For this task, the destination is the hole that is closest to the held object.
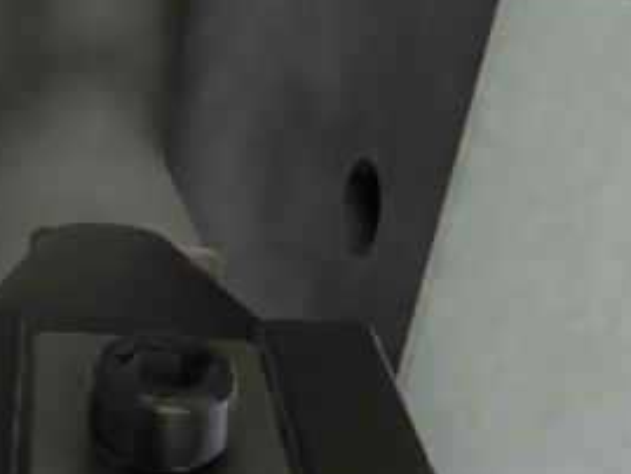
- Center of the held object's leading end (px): (221, 279)
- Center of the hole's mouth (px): (361, 208)
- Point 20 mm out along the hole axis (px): (14, 196)
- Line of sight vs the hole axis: 67 degrees
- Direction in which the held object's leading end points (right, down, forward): [1.00, 0.04, 0.05]
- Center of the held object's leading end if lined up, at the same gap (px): (315, 206)
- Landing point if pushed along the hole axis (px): (260, 279)

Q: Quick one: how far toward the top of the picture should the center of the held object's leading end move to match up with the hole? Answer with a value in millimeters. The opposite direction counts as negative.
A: 5

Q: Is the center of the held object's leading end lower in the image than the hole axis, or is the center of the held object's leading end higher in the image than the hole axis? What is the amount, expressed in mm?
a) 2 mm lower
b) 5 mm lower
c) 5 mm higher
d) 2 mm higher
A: b

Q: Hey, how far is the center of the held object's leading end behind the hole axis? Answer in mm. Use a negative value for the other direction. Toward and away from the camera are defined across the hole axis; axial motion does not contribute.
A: 18

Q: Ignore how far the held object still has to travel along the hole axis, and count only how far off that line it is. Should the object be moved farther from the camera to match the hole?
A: No

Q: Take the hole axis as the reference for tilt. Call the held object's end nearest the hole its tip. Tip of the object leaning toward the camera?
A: Yes

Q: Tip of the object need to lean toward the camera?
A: No
